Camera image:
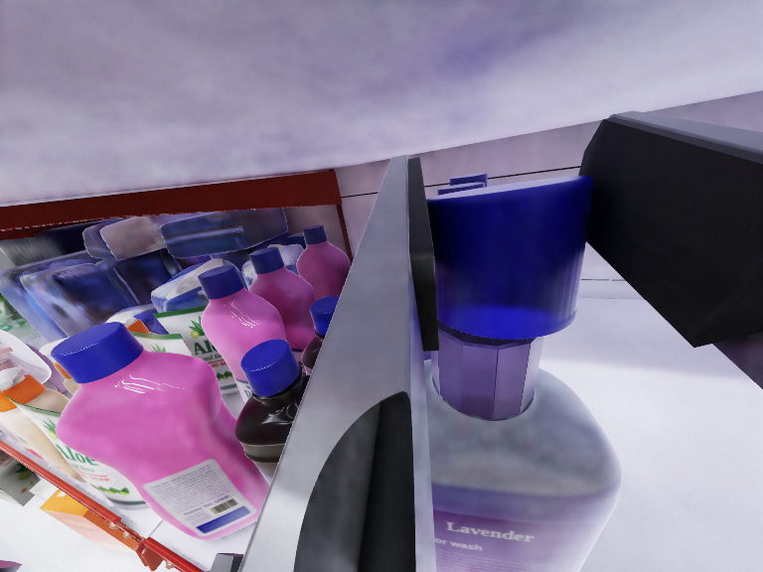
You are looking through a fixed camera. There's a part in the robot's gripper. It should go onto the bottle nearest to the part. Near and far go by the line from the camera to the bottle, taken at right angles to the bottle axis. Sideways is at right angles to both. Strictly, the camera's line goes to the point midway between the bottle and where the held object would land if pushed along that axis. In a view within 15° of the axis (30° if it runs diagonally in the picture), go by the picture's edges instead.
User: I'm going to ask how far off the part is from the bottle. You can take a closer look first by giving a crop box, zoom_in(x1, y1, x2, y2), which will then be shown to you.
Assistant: zoom_in(400, 200, 660, 460)
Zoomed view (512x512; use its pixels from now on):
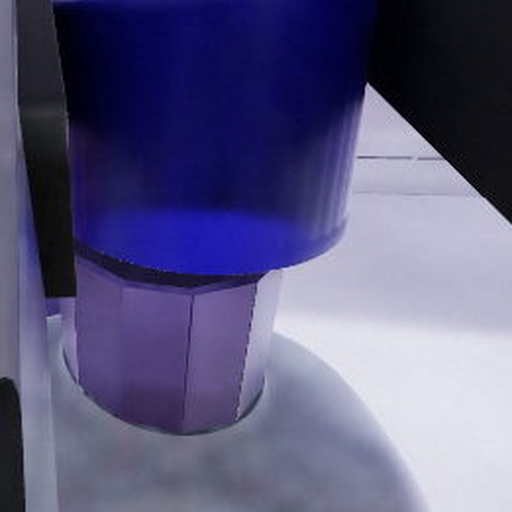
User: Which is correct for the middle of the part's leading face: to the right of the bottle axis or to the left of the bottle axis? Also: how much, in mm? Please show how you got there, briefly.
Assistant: Bottom at (186, 202), bottle at (160, 224)
Gap along the axis ≈ 3.2 mm
Pushed straight on, it lands at (184, 220)
Its miss has a component of 24.1 px to the right
Scale that way ≈ 6.91 px/mm
Offset = 24.1 / 6.91 = 3.5 mm
=> right, 3.5 mm
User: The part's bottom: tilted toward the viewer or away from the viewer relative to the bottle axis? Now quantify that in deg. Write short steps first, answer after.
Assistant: Bottom at (186, 202)
20 mm back along its center line: (188, 75)
If it were straight, that would be at (194, 78)
The difference has a component of 3.2 px away from the viewer
At about 2.11 px/mm, that's 3.2 / 2.11 = 1.5 mm
Its rear end leans asin(1.5 / 20) = 4° that way, so its bottom points toward the viewer
=> toward, 4°
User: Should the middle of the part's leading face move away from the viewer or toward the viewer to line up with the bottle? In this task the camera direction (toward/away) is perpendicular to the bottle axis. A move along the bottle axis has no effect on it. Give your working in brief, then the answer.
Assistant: Bottom at (186, 202), bottle at (160, 224)
Gap along the axis ≈ 3.2 mm
Pushed straight on, it lands at (184, 220)
Its miss has a component of 6.1 px away from the viewer
Scale that way ≈ 3.42 px/mm
Offset = 6.1 / 3.42 = 1.8 mm
=> toward
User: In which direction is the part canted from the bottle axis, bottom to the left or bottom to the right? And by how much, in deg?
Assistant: right, 2°
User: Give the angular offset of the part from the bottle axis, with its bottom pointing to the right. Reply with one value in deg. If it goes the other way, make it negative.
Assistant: +2
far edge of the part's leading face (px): (186, 157)
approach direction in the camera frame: [0.15, 0.89, 0.43]
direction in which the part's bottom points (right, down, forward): [0.15, 0.92, 0.35]
